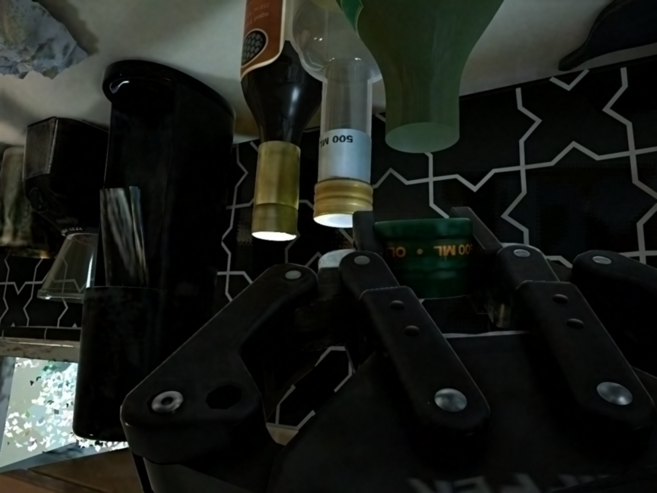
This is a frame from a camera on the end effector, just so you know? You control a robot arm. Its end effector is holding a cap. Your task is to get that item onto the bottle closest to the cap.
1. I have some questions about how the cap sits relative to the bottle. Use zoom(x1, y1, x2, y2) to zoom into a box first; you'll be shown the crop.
zoom(330, 30, 600, 300)
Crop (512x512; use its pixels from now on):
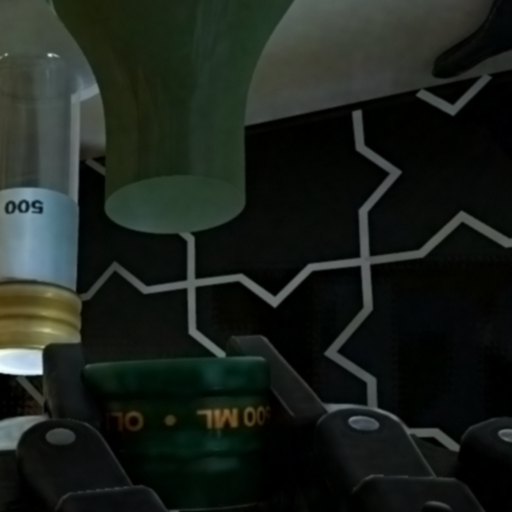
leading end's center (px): [173, 361]

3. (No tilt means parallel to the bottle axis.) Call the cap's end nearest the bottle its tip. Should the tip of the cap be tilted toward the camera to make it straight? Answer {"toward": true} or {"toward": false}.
{"toward": false}
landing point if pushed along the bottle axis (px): [173, 188]

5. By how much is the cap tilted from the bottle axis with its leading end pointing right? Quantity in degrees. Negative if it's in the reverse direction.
-2

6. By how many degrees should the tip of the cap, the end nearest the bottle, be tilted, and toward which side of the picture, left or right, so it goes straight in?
2° to the right
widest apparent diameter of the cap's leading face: 189 px
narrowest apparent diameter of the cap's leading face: 5 px

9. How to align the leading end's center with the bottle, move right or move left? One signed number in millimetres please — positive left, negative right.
-0.1

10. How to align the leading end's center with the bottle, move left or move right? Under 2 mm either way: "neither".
neither
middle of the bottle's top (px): [174, 206]
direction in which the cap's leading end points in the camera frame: [-0.04, -1.00, -0.02]
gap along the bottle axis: 31.2 mm
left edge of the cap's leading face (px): [80, 365]

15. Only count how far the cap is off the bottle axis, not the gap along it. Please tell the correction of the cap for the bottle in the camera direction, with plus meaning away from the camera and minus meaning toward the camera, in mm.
+7.7 mm

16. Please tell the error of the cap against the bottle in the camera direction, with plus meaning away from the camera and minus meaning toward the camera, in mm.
-7.7 mm
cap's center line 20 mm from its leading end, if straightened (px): [172, 480]
